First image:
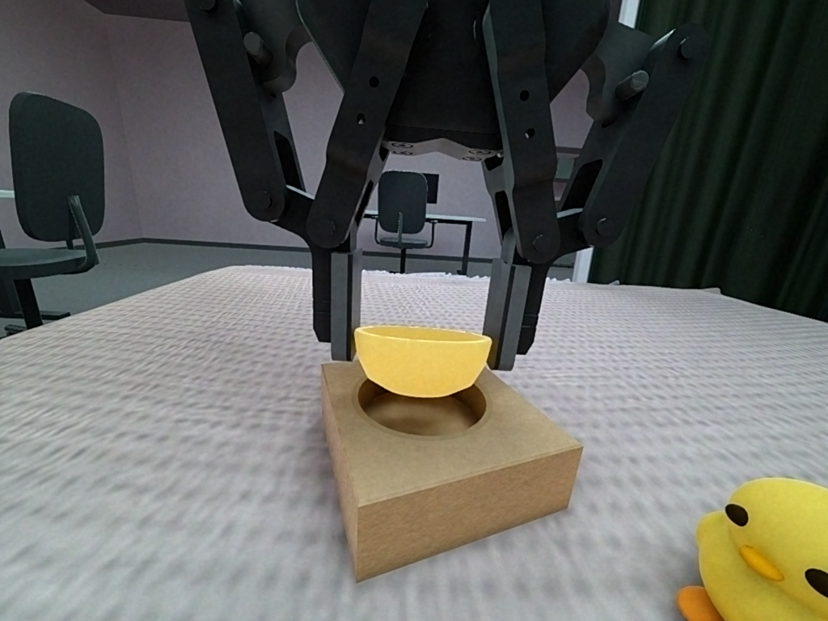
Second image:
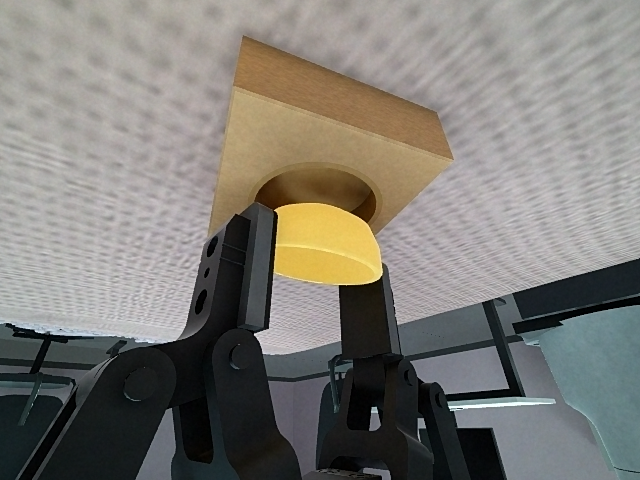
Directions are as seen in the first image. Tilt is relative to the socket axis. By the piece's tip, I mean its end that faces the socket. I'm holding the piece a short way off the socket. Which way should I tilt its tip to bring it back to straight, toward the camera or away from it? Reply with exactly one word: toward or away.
away
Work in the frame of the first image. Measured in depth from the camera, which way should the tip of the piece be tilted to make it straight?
Away from the camera
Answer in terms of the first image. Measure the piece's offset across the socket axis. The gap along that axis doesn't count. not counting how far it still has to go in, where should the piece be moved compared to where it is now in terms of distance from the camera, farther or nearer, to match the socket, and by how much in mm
farther, 2 mm
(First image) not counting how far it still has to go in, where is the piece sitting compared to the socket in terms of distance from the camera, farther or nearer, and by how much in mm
nearer, 2 mm
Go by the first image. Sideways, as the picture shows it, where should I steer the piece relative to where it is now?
Further right
